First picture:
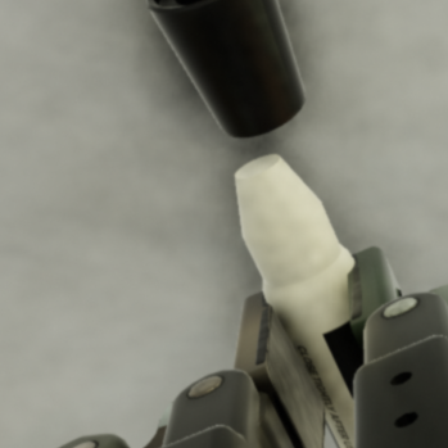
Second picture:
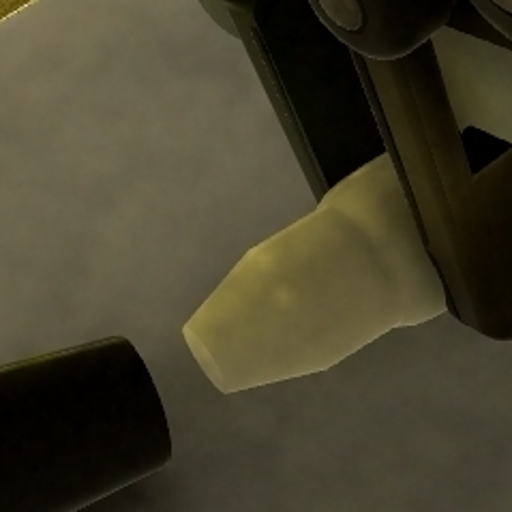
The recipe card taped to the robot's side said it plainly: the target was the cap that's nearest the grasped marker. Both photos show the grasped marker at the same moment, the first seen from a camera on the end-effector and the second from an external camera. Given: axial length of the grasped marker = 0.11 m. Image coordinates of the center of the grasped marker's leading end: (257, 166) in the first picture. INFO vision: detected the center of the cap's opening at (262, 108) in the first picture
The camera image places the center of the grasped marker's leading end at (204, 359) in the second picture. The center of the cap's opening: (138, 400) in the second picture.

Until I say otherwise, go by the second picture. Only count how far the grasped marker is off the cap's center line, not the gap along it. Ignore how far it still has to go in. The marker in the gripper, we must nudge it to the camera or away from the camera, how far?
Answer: Away from the camera, 6.6 mm.

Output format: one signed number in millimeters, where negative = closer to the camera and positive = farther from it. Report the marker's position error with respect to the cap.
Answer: -6.6

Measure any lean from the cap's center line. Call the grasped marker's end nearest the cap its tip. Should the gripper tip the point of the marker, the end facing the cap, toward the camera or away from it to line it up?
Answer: Toward the camera
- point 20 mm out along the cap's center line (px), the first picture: (304, 203)
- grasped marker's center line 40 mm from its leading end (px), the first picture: (347, 359)
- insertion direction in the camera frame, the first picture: [-0.31, -0.67, -0.67]
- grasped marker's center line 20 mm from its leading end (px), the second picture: (366, 260)
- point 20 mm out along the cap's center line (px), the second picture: (302, 340)
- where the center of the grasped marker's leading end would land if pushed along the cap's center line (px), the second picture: (147, 380)
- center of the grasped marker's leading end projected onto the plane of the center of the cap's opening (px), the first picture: (242, 134)
